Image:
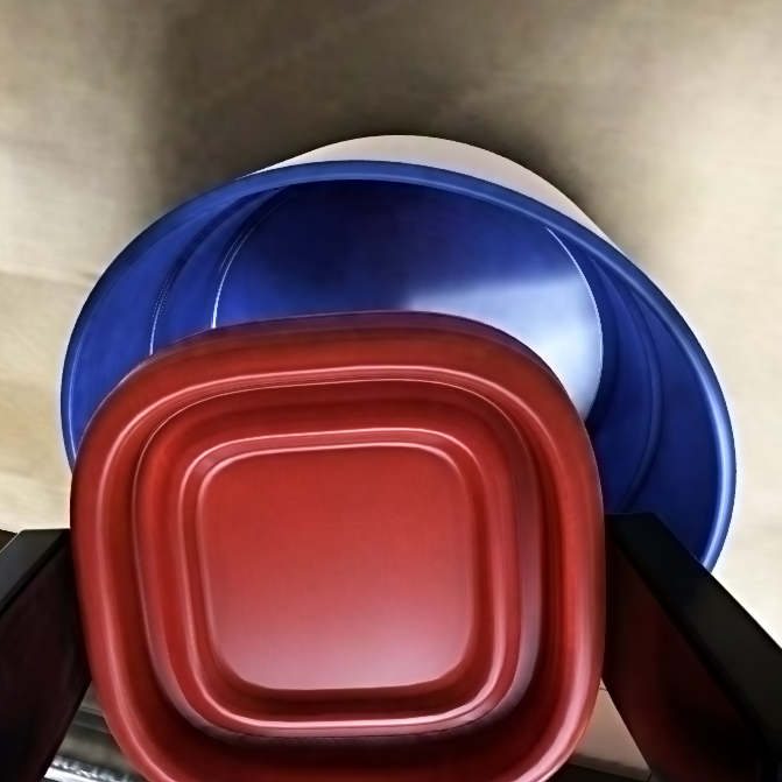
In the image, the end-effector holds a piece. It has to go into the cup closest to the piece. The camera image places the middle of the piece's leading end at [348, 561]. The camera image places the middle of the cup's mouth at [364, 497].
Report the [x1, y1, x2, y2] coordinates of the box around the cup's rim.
[72, 180, 716, 707]
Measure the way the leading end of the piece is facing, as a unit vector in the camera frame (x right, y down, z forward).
[0.05, -0.16, 0.99]
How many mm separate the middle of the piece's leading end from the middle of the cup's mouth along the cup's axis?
14.9 mm
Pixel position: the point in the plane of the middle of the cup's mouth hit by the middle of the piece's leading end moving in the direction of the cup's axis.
[365, 492]
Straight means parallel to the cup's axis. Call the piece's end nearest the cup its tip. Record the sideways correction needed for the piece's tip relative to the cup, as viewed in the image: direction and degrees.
Right, 5°
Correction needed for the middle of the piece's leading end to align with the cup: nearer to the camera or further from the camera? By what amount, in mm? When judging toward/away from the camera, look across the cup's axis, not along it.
further, 1.2 mm
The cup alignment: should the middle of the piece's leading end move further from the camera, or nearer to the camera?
further
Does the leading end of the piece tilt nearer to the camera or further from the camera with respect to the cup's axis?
further
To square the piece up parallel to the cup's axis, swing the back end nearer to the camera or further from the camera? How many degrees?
further, 19°
